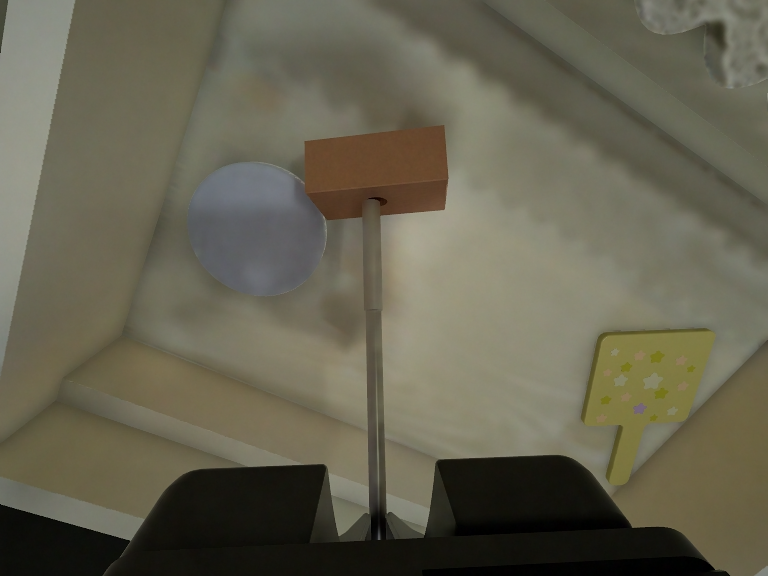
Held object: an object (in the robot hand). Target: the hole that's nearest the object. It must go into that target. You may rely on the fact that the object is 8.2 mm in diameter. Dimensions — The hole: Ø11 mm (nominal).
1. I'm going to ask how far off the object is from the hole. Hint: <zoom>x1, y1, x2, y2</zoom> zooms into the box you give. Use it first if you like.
<zoom>320, 160, 430, 270</zoom>
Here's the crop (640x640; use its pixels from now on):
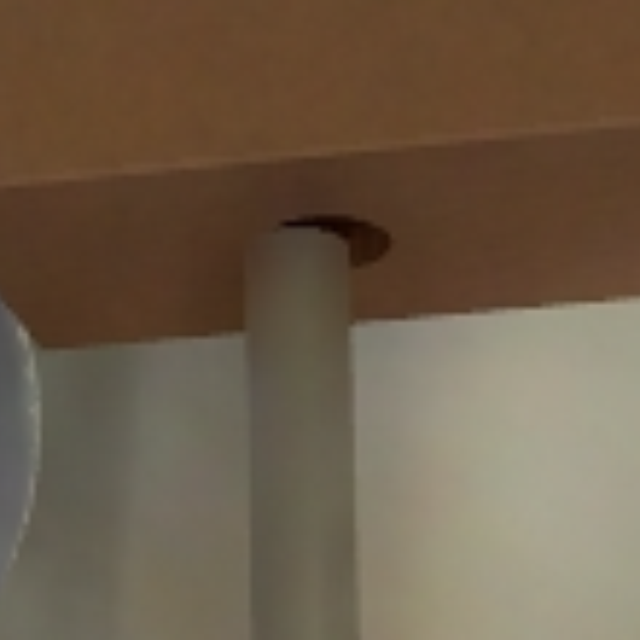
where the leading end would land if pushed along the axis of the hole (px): [295, 214]
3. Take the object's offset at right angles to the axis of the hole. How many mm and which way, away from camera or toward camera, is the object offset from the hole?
6.1 mm toward the camera.
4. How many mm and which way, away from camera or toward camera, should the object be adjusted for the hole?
6.1 mm away from the camera.
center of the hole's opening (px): [324, 245]
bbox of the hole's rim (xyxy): [256, 216, 391, 272]
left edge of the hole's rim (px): [256, 247]
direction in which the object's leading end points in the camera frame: [-0.03, -0.98, 0.18]
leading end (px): [297, 250]
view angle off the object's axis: 66°
